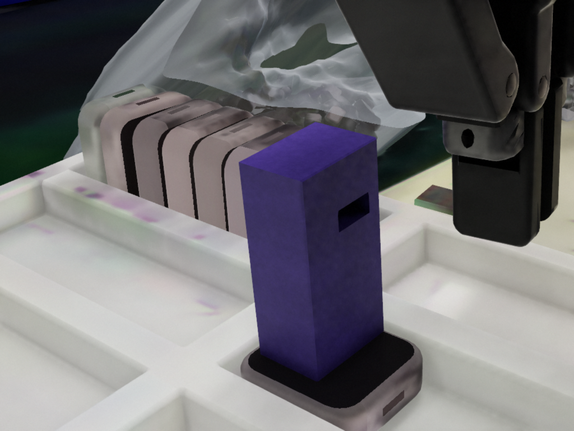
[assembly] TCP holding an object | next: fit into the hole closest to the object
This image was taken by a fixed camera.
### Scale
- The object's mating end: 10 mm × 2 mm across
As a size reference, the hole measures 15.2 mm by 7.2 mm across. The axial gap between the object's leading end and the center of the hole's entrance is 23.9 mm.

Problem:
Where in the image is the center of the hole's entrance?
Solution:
(354, 211)
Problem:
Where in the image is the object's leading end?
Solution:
(423, 194)
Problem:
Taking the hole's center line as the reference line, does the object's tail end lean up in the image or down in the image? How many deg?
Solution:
1.0° up
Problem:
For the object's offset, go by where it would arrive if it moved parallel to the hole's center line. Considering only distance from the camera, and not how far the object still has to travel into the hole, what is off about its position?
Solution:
It is too close to the camera
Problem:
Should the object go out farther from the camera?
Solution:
Yes
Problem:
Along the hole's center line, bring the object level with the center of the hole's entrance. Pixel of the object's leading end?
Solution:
(355, 174)
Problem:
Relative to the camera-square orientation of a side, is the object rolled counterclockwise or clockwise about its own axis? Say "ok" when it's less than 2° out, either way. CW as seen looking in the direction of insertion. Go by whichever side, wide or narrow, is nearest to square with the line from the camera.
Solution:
Counterclockwise
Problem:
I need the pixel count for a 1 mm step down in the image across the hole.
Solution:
3.3
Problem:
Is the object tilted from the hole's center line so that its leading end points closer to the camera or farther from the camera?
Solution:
Closer
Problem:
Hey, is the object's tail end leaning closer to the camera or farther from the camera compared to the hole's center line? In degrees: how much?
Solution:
5.2° farther
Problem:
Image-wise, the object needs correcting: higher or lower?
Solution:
Lower
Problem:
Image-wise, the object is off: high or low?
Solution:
High
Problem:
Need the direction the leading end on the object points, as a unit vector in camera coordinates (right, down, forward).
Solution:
[-0.81, -0.25, 0.54]
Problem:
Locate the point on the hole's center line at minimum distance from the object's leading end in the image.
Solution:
(420, 233)
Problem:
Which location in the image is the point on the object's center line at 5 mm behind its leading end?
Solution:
(438, 198)
